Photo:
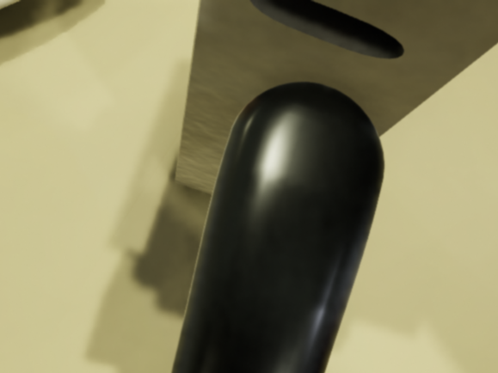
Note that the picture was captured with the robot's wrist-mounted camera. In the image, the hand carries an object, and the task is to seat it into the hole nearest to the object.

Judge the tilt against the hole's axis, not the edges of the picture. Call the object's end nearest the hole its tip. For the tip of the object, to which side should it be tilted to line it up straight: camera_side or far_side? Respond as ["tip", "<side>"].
["tip", "far_side"]
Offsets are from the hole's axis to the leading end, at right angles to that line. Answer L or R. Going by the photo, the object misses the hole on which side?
R
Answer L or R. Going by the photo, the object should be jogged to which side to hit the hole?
L
